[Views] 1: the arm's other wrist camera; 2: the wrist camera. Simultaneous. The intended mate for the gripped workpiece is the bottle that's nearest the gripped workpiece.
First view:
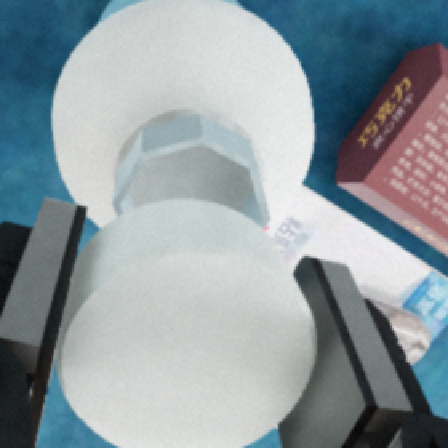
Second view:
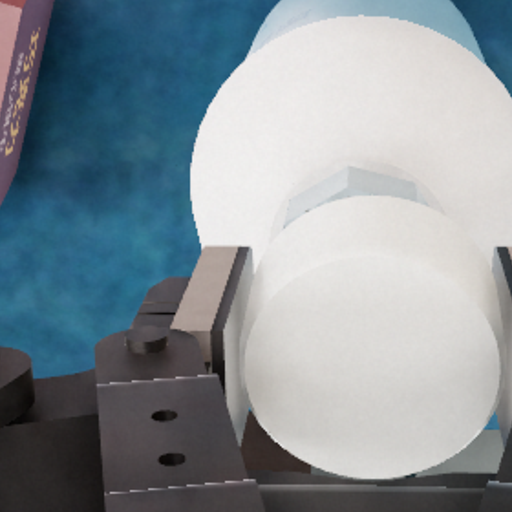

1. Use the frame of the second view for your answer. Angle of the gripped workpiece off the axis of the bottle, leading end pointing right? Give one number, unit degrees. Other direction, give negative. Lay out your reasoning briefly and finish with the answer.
Leading end at [373, 311]
10 mm back along its center line: [372, 344]
If it were straight, that would be at [373, 337]
The difference has a component of 1.3 px left
At about 7.27 px/mm, that's 1.3 / 7.27 = 0.2 mm
Its tail end leans asin(0.2 / 10) = 1° that way, so its leading end points right
Answer: 1

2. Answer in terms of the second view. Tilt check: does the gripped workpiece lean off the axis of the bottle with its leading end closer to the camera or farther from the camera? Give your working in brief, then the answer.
If it were straight, the gripped workpiece would be seen about 21° from end-on
It's seen about 27° from end-on
Its tail end leans 27 - 21 = 6° farther from the camera, so its leading end points closer to the camera
Answer: closer

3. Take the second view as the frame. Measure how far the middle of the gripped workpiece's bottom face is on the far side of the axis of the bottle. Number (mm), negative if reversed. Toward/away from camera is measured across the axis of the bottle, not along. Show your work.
The second view: leading end at [373, 311], bottle at [360, 276]
The first view: leading end at [179, 306], bottle at [191, 211]
Let g be the gap along the axis, d the offset away from the second view's camera, and s the offset to the right in the second view
s ≈ 2.0 mm
In the second view it looks 5.0 mm out along the axis: 0.33 g + 0.94 d - 0.01 s = 5.0
In the first view it looks 14.7 mm out along the axis: 0.45 g - 0.83 d - 0.31 s = 14.7
Solving: g = 26.6 mm, d = -4.0 mm
Answer: -4.0
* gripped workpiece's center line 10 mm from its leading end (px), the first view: [184, 340]
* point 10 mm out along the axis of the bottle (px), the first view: [194, 237]
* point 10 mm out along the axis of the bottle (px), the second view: [360, 297]
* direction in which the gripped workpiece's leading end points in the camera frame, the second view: [0.06, -0.46, 0.89]
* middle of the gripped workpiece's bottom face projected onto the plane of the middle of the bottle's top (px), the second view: [373, 253]
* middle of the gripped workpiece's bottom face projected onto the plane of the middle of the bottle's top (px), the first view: [176, 227]

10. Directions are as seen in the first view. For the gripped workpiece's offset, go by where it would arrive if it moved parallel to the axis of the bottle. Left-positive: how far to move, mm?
-3.2 mm
